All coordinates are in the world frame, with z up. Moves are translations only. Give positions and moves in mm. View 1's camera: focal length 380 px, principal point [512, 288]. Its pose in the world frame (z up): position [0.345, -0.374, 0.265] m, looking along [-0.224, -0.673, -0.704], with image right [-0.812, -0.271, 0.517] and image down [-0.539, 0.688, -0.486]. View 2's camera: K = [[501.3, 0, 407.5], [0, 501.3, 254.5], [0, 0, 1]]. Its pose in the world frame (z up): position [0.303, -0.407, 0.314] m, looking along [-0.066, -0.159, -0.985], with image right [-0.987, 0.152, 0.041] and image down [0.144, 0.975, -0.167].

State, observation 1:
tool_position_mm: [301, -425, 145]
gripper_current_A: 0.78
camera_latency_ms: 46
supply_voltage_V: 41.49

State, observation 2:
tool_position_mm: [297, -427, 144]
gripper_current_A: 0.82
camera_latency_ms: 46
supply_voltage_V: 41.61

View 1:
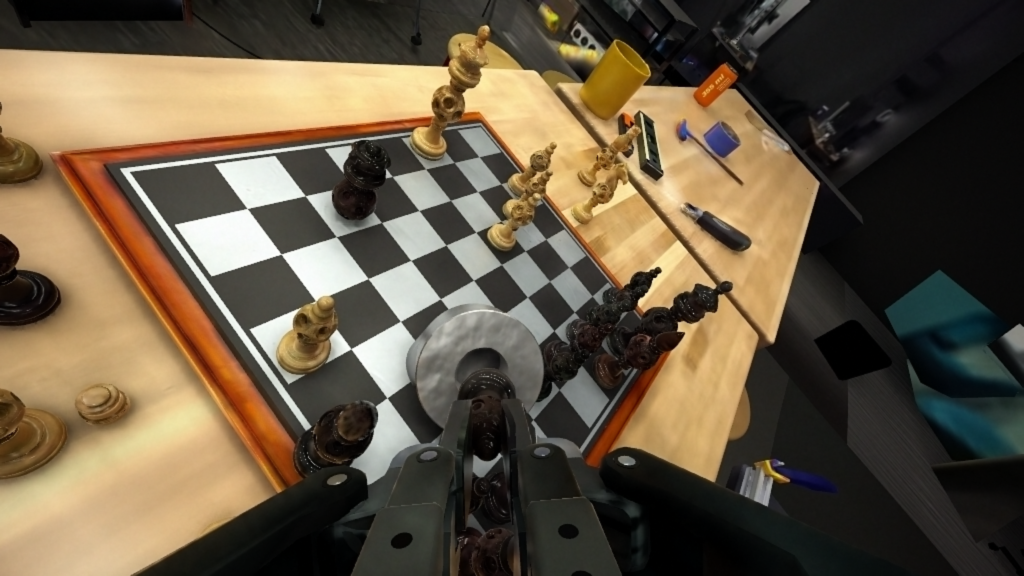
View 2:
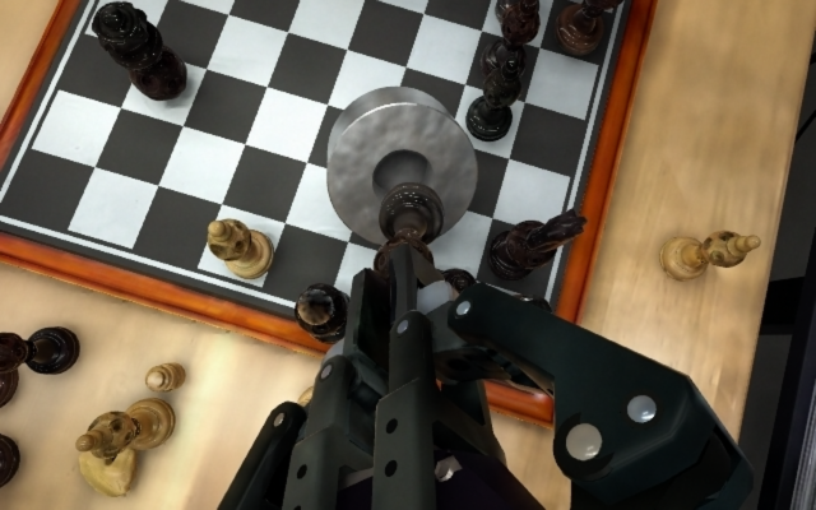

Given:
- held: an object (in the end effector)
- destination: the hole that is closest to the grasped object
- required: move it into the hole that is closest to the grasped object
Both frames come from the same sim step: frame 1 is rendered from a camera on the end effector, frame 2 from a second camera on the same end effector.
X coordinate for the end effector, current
297 mm
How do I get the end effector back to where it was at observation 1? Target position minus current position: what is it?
[4, 2, 1]
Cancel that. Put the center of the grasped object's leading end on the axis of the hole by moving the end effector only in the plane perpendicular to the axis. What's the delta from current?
[0, -3, 2]
